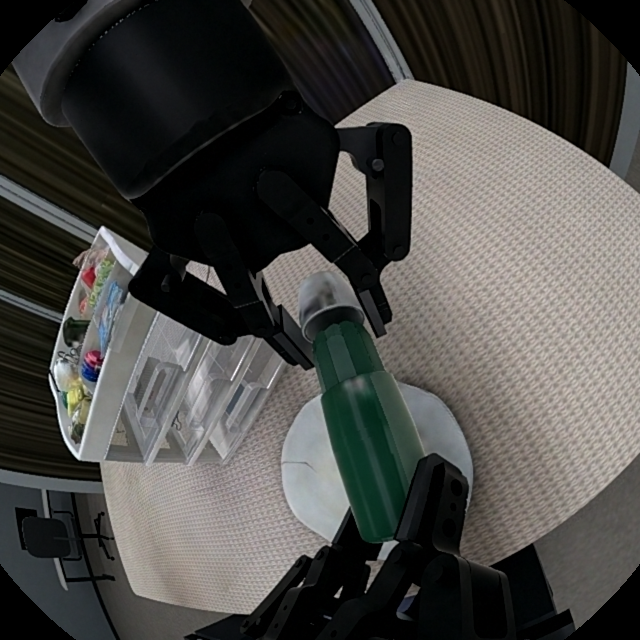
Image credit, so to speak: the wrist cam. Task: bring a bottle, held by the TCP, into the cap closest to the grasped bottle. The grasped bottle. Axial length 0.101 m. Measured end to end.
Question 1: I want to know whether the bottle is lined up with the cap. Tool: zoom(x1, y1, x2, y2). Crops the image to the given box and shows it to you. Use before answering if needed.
zoom(220, 200, 590, 570)
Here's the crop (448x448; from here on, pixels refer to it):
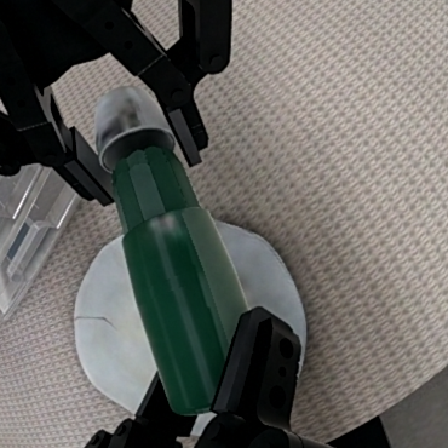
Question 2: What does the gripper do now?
Shift the bottle 7.6 mm further from the camera. Then guide it straight in.
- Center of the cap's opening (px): (139, 153)
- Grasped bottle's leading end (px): (144, 166)
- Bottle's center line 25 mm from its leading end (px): (161, 216)
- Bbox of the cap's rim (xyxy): [104, 129, 172, 173]
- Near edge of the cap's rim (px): (131, 132)
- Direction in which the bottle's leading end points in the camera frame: [-0.25, -0.77, 0.58]
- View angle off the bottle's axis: 59 deg
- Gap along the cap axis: 12.9 mm
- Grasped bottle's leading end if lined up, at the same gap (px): (146, 175)
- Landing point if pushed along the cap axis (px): (136, 144)
